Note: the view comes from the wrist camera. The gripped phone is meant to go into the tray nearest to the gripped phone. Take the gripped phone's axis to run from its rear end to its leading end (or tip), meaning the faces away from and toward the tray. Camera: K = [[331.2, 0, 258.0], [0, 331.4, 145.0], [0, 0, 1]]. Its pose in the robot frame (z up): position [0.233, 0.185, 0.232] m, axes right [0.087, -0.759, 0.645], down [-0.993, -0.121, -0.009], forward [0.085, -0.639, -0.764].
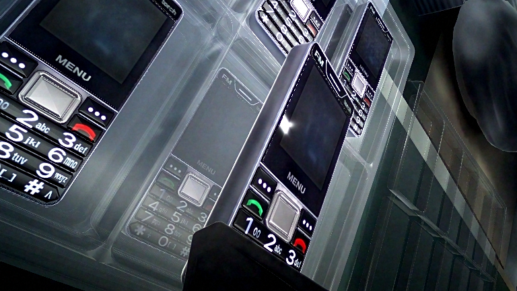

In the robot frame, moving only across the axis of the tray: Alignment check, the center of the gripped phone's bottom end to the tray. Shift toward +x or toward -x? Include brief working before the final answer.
Move toward the bottom of the picture ≈ -1.2 mm, along [-1.00, -0.01, 0.00]
Move away from the viewer ≈ 12.3 mm, along [0.01, -1.00, 0.00]
x: -1.2 × -1.0 + 12.3 × 0.01 = 1.3 mm
Final answer: +x
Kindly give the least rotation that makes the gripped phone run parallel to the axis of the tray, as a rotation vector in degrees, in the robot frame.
[-8, 0, 0]
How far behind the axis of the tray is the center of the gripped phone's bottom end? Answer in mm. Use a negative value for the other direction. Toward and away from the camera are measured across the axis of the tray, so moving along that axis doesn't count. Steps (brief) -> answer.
Leading end at [273, 173], tray at [235, 167]
Gap along the axis ≈ 46.0 mm
Pushed straight in, it lands at [217, 168]
Its miss has a component of 17.6 px toward the viewer
Scale that way ≈ 1.43 px/mm
Offset = 17.6 / 1.43 = 12.3 mm
Final answer: -12.3
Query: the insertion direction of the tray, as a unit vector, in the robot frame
[0.00, 0.00, -1.00]
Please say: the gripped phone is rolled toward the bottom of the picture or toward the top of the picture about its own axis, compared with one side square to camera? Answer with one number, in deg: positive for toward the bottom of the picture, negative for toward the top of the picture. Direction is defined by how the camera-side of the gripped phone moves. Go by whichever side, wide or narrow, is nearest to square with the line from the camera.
-28
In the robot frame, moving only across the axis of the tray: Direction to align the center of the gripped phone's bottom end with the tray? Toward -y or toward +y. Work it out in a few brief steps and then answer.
Move toward the bottom of the picture ≈ -1.2 mm, along [-1.00, -0.01, 0.00]
Move away from the viewer ≈ 12.3 mm, along [0.01, -1.00, 0.00]
y: -1.2 × -0.01 + 12.3 × -1.0 = -12.3 mm
Final answer: -y
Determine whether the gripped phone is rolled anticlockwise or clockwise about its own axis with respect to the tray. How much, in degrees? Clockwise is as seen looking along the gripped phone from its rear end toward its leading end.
clockwise, 1°
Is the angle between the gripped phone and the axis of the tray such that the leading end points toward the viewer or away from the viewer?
toward
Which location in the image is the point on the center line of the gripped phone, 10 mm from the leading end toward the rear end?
[291, 174]
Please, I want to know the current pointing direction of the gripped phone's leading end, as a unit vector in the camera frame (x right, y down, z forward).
[-0.74, 0.00, 0.67]
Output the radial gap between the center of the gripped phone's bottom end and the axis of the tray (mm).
12.4 mm
